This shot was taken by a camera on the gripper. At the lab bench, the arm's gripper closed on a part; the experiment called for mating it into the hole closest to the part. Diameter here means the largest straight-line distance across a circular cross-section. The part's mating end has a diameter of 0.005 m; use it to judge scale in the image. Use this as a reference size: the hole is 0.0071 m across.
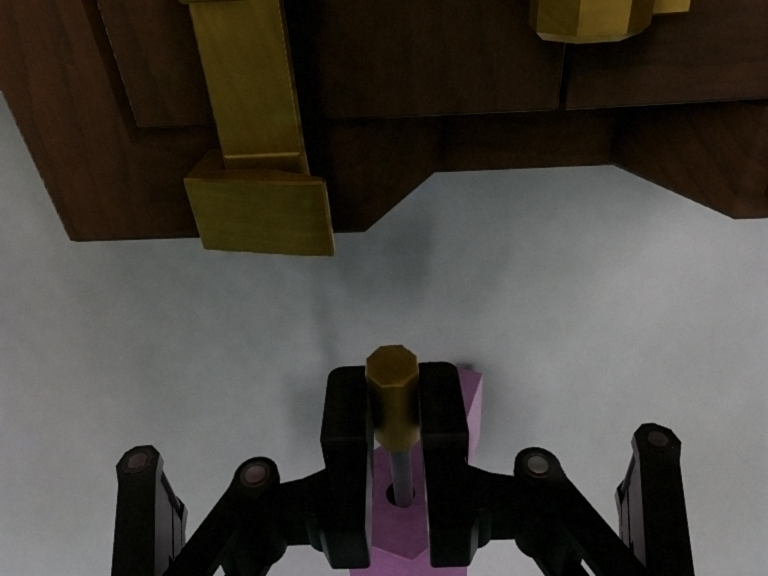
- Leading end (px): [404, 501]
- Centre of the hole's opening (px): [400, 493]
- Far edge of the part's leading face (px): [403, 492]
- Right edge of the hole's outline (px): [412, 492]
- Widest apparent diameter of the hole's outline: 25 px
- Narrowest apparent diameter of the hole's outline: 22 px
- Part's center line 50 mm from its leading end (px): [395, 405]
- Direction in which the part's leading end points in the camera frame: [0.06, 0.68, 0.73]
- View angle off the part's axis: 22°
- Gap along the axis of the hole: 1.5 mm
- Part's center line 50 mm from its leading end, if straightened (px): [393, 368]
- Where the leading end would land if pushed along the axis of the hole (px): [404, 504]
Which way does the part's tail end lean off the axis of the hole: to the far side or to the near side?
Near side
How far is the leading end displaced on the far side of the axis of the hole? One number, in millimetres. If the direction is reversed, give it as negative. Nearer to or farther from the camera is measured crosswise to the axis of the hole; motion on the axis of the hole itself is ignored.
-3.5
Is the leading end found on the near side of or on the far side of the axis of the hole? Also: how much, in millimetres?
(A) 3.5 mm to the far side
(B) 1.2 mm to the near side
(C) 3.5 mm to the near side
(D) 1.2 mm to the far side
C
